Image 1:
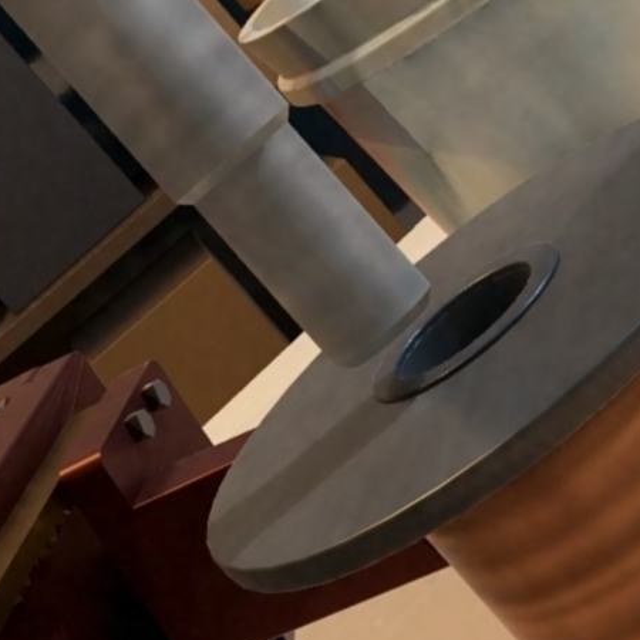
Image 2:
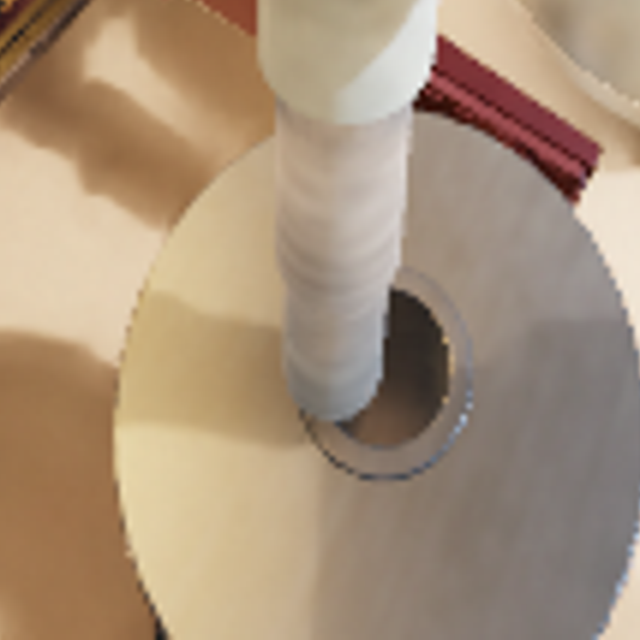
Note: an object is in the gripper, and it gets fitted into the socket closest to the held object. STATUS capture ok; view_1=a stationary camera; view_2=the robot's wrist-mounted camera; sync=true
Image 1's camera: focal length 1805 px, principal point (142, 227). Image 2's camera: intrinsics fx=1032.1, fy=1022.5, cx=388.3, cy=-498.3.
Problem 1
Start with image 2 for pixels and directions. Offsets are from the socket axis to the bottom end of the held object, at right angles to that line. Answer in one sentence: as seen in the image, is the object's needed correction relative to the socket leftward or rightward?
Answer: Its needed correction is rightward.
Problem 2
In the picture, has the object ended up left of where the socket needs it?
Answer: Yes
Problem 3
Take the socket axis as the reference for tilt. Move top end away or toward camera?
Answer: toward
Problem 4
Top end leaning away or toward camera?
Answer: away
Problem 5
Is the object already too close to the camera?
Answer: Yes
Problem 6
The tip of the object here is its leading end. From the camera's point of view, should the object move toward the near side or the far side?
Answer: Toward the far side.
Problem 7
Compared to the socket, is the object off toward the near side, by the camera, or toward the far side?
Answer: Toward the near side, 2.2 mm.
